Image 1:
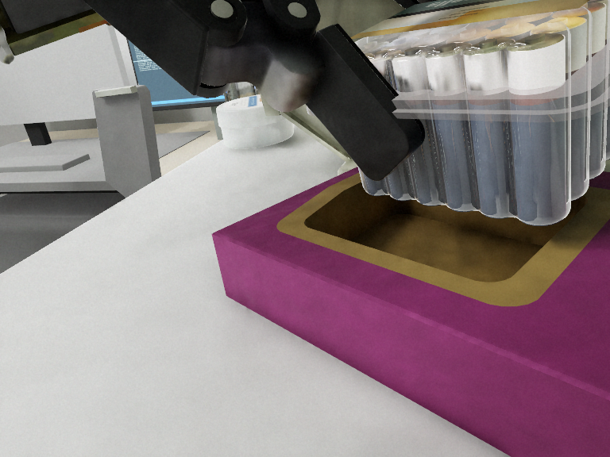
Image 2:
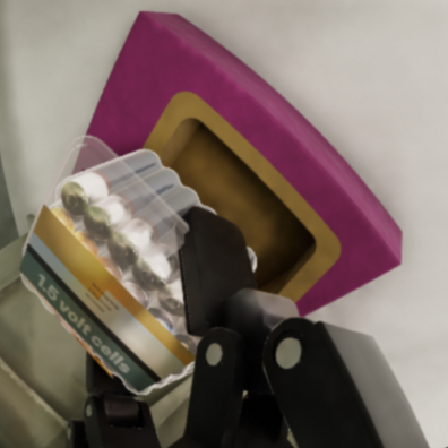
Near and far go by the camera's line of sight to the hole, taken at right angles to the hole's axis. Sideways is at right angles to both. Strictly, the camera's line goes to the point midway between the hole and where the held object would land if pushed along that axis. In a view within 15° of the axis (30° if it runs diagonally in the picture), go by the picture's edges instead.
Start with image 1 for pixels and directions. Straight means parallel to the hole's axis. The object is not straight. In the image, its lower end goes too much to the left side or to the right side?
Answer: right
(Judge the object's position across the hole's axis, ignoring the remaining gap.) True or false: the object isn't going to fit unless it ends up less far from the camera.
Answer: True
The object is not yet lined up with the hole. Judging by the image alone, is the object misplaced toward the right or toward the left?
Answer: Toward the right
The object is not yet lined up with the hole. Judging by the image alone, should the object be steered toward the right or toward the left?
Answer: Toward the left
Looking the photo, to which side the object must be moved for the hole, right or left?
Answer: Left
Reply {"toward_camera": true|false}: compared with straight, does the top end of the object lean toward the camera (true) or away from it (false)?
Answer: {"toward_camera": true}
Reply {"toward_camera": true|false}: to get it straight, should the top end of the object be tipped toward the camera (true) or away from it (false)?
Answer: {"toward_camera": false}
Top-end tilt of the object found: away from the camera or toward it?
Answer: The top end is tilted 8° toward the camera.
